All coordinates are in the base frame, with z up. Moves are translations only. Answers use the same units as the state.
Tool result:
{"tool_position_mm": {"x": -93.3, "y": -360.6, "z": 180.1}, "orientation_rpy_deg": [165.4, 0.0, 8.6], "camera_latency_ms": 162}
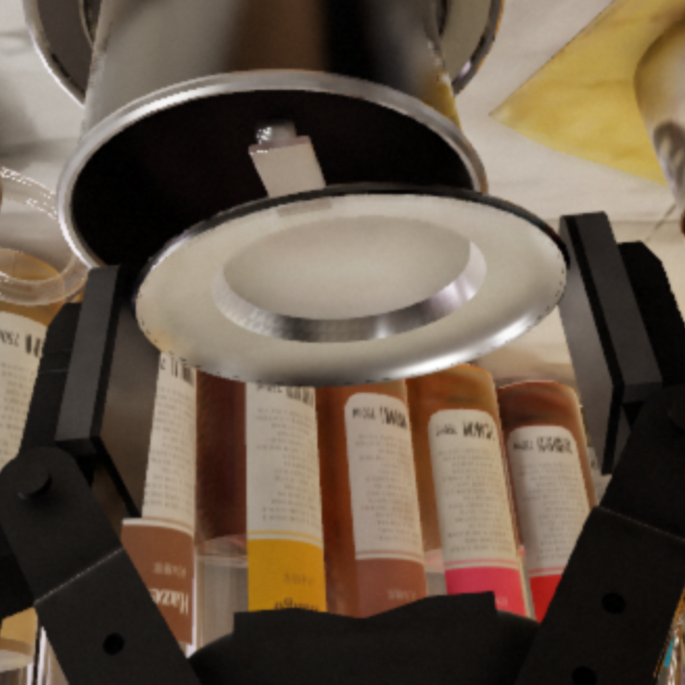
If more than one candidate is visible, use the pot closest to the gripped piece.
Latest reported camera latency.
162 ms
